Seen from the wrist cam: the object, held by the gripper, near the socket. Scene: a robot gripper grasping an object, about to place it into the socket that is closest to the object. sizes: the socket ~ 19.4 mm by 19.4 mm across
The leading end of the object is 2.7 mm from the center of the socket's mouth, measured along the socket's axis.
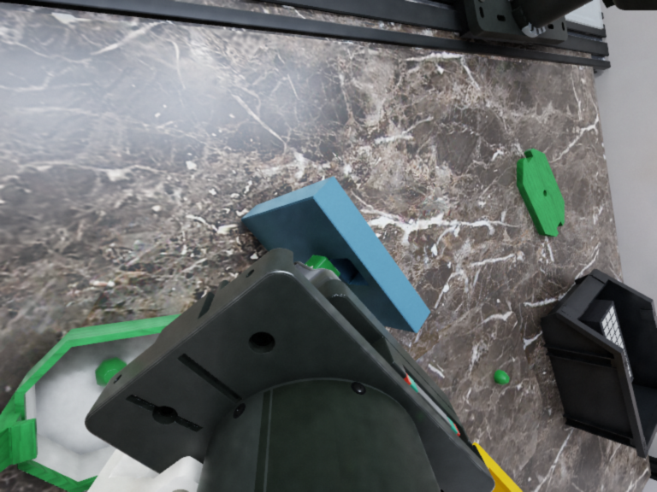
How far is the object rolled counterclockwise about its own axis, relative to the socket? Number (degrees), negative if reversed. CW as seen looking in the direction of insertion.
-1

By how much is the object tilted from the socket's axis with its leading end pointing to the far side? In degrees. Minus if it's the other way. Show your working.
Leading end at x=327, y=263
10 mm back along its center line: x=315, y=277
If it were straight, that would be at x=315, y=276
The difference has a component of 1.0 px to the far side
At about 0.68 px/mm, that's 1.0 / 0.68 = 1.5 mm
Its tail end leans asin(1.5 / 10) = 9° that way, so its leading end points to the near side
=> -9

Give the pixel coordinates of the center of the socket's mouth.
x=348, y=272

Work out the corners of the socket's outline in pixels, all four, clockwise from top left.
x=327, y=258, x=348, y=258, x=370, y=285, x=347, y=284

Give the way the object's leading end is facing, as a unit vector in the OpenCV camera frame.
[0.63, -0.71, 0.30]

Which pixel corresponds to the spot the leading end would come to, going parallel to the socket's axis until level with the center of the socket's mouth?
x=330, y=260
